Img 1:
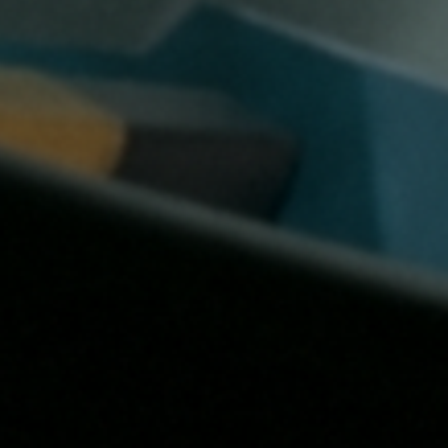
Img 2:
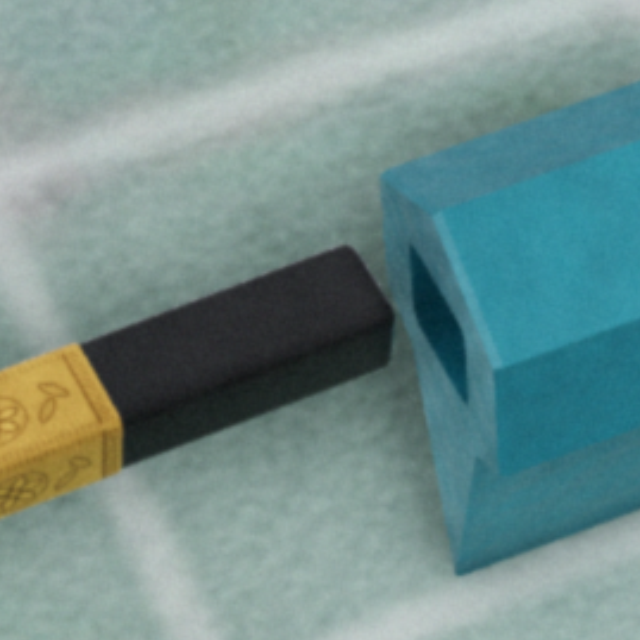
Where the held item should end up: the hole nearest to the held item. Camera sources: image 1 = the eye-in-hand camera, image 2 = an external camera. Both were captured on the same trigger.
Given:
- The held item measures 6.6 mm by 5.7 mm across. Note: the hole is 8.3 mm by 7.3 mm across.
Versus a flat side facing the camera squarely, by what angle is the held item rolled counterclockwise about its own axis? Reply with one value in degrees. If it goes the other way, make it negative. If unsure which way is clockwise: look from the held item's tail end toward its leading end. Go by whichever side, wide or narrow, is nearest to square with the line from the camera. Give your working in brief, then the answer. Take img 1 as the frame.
Across its leading end, its midline runs from (208, 234) to (263, 113)
Square to the camera, that would run from (233, 241) to (238, 106)
So it's rolled about 25° clockwise
=> -25

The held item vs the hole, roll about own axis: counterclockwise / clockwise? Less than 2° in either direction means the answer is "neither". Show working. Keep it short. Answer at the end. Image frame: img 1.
Across its leading end, its midline runs from (208, 234) to (263, 113)
Matched to the hole, that would run from (214, 237) to (257, 110)
So it's rolled about 6° clockwise
=> Clockwise

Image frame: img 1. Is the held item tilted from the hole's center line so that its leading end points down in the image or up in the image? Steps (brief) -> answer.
Leading end at (235, 174)
10 mm back along its center line: (137, 169)
If it were straight, that would be at (132, 150)
The difference has a component of 17.7 px down in the image
At about 22.56 px/mm, that's 17.7 / 22.56 = 0.8 mm
Its tail end leans asin(0.8 / 10) = 5° that way, so its leading end points up in the image
=> Up

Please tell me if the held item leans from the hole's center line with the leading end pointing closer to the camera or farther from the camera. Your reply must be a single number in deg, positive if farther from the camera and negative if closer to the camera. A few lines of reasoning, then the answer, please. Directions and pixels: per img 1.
If it were straight, the held item would be seen about 28° from end-on
It's seen about 26° from end-on
Its tail end leans 28 - 26 = 2° closer to the camera, so its leading end points farther from the camera
=> +2

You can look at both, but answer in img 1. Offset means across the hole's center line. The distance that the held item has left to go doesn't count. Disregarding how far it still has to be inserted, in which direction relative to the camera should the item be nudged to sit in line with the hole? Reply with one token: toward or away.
away

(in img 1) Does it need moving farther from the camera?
Yes.

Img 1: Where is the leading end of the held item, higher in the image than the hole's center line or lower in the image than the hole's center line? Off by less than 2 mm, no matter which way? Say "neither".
neither

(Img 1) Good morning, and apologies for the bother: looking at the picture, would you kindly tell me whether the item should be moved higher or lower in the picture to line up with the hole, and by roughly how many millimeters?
Lower, by 1.0 mm
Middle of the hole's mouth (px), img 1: (219, 191)
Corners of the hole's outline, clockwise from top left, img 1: (189, 87), (310, 138), (250, 298), (130, 242)
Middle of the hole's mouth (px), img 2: (438, 324)
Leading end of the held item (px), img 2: (375, 301)
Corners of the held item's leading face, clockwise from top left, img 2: (353, 234), (402, 313), (397, 369), (349, 290)
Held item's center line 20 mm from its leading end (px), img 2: (67, 419)
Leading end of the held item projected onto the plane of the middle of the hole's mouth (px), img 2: (427, 283)
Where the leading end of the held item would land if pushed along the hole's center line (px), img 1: (267, 181)
